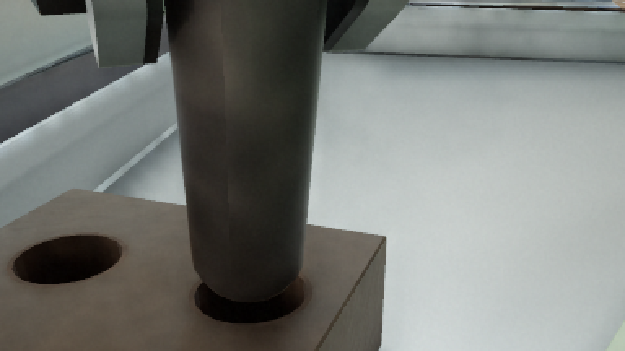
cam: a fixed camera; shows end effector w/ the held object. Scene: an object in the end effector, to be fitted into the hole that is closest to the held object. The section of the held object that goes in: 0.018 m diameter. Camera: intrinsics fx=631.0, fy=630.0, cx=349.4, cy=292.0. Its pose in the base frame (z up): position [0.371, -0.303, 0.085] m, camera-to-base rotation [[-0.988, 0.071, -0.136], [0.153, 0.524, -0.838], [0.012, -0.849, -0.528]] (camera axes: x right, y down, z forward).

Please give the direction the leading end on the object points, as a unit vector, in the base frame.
[0.06, -0.28, -0.96]

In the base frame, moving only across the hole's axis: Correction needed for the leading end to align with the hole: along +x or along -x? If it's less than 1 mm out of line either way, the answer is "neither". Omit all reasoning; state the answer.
neither

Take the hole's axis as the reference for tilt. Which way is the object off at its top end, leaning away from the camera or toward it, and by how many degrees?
Toward the camera, 16°

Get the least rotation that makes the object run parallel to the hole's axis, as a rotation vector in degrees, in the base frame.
[16, 3, 0]

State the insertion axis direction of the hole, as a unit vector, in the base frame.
[0.00, 0.00, -1.00]

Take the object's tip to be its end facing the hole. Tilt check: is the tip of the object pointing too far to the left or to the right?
left

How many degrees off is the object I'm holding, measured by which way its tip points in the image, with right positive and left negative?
-3°
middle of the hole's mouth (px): x=251, y=292
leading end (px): x=248, y=268
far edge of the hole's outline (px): x=249, y=264
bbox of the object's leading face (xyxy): [198, 235, 298, 305]
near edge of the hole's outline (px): x=254, y=323
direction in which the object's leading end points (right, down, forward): [-0.11, 0.67, 0.73]
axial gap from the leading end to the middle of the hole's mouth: 0.0046 m
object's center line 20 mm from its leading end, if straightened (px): x=239, y=152
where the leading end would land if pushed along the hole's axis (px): x=250, y=292
